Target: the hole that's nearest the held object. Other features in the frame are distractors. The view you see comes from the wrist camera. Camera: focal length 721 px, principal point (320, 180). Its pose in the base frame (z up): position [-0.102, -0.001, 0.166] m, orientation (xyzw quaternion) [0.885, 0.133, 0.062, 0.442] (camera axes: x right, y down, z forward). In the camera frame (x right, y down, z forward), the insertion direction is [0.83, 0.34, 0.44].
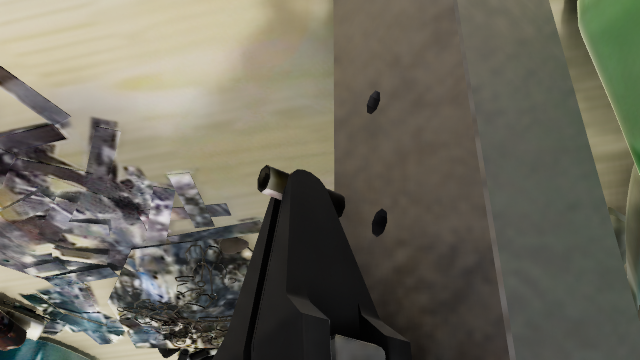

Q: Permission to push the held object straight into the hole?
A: Not yet. Tilt the held object's tail end 5 degrees away from the camera, pivoting on its leading end. Move the held object 2.6 mm away from the camera. Then slide it straight in.
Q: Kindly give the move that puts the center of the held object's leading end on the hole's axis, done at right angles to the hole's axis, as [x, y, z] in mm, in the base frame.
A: [-0.6, -1.9, -1.7]
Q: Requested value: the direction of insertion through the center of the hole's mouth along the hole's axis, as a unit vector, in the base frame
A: [0.96, -0.29, 0.00]
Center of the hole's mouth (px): (379, 222)
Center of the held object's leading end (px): (338, 206)
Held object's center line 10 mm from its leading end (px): (294, 190)
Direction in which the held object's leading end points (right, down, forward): [0.80, 0.32, 0.51]
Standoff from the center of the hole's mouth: 11.2 mm
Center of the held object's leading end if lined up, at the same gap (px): (332, 204)
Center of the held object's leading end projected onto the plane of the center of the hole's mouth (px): (386, 225)
